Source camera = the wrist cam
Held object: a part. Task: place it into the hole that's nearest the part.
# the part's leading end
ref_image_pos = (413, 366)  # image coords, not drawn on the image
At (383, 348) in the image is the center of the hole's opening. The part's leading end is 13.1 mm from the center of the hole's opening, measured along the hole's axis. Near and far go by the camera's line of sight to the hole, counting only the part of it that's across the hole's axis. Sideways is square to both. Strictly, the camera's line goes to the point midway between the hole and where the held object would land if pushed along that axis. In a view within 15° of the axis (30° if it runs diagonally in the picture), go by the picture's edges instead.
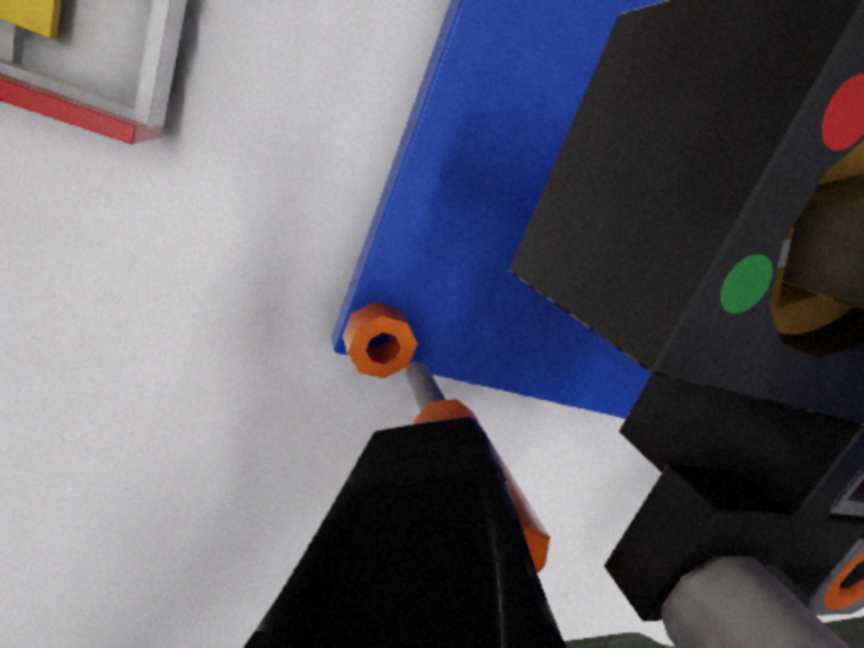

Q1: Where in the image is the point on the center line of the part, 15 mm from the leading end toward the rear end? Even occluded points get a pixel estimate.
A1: (427, 394)

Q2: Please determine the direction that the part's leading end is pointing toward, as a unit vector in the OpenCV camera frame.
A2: [-0.27, -0.39, 0.88]

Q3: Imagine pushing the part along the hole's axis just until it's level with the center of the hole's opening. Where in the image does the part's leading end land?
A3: (402, 346)

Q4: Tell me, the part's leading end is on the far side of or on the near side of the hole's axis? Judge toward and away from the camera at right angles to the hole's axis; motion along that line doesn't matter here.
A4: Far side

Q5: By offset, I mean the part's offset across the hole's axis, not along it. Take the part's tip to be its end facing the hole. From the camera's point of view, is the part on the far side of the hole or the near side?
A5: The far side

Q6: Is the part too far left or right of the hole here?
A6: right

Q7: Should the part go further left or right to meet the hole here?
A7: left

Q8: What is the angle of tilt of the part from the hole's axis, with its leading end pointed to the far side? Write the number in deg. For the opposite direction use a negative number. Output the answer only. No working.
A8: 1
